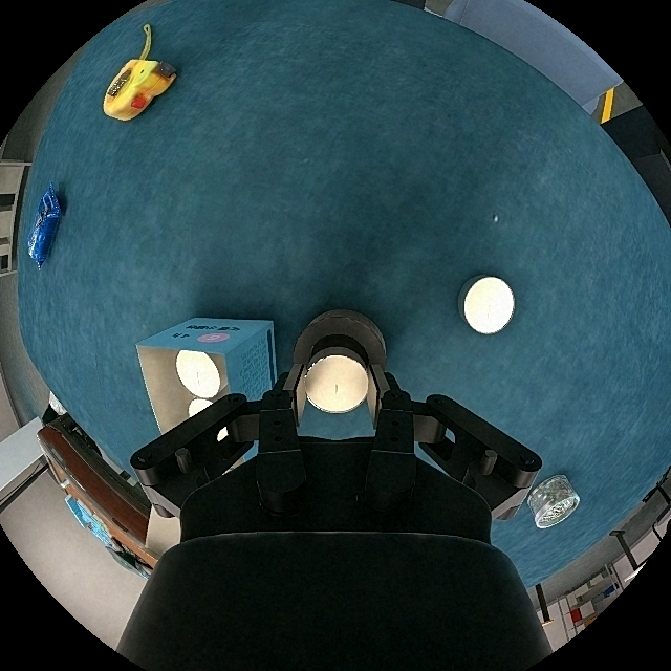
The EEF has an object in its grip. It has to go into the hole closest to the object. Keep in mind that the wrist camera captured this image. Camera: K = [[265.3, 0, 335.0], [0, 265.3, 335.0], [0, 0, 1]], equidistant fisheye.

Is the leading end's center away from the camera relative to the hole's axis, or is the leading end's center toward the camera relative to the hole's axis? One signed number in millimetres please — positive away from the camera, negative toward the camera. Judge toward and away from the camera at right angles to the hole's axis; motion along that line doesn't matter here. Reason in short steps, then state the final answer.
Leading end at [336, 374], hole at [338, 363]
Gap along the axis ≈ 8.4 mm
Pushed straight in, it lands at [338, 369]
Its miss has a component of 5.6 px away from the camera
Scale that way ≈ 1.38 px/mm
Offset = 5.6 / 1.38 = 4.1 mm
=> 4.1
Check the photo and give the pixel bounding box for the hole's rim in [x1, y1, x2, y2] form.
[308, 334, 369, 390]
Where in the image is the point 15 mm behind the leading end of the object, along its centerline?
[336, 386]
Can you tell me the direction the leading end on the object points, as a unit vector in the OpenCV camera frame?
[0.00, -0.30, 0.95]
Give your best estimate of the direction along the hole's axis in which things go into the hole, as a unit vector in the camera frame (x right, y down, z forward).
[0.15, -0.30, 0.94]
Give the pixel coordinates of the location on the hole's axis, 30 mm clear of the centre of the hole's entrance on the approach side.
[331, 384]
